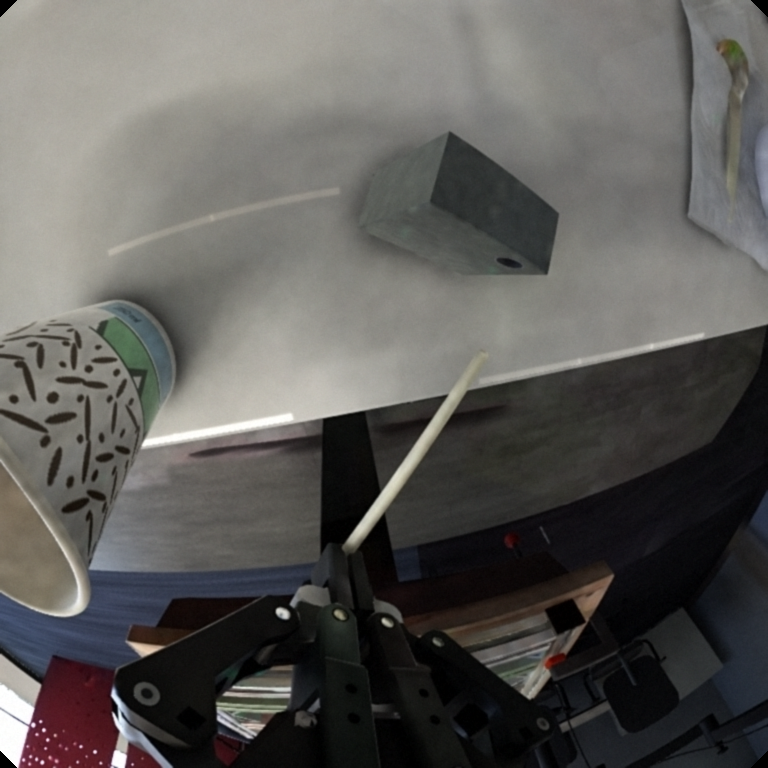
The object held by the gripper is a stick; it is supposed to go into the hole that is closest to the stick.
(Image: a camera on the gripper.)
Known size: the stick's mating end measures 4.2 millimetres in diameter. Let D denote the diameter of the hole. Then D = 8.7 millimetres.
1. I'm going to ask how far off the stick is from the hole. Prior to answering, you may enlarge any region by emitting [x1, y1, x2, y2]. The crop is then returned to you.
[360, 220, 620, 480]
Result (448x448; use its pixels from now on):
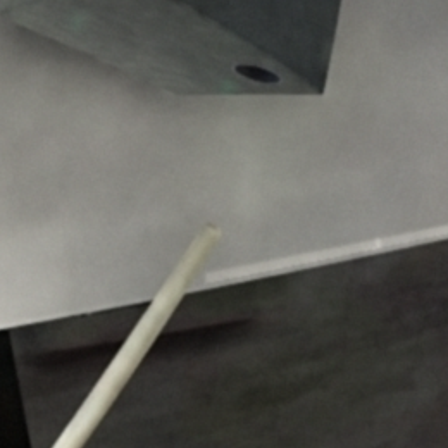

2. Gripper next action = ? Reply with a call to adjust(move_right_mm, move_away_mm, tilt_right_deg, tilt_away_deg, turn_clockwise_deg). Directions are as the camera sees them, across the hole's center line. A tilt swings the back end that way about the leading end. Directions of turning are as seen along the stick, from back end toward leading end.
adjust(0.7, -1.5, 17, -8, 0)

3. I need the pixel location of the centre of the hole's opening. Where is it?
[257, 74]

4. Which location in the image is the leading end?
[214, 226]

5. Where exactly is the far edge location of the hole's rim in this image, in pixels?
[255, 80]

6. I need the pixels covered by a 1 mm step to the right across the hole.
5.4

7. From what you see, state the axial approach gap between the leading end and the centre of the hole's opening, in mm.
29.2

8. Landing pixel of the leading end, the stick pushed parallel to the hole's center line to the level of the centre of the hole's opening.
[252, 75]

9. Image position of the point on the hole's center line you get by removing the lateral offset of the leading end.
[218, 226]

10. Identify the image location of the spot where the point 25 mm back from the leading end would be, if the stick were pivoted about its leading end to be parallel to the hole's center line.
[176, 358]
